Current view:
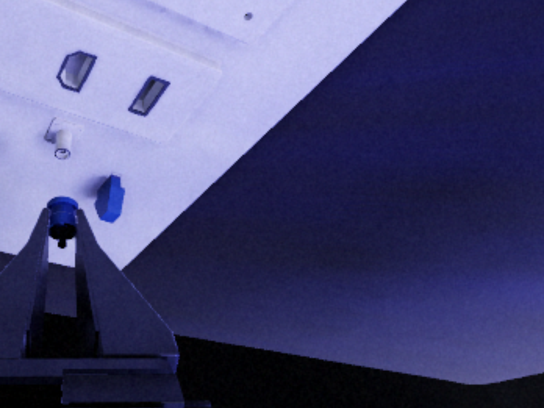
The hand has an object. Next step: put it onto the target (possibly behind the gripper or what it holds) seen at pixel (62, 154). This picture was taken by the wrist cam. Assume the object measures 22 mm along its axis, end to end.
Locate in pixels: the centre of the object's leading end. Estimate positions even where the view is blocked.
(62, 205)
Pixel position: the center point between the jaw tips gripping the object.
(64, 219)
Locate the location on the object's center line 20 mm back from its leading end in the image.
(61, 242)
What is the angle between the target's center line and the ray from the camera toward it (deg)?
46.3°
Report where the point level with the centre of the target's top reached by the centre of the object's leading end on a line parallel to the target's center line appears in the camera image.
(65, 152)
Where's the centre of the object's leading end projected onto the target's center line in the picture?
(59, 207)
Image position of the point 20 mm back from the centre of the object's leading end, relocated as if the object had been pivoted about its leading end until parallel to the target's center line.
(60, 243)
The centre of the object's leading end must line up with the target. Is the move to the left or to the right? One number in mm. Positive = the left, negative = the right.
1.6
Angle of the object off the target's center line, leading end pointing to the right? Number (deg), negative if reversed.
-1.4
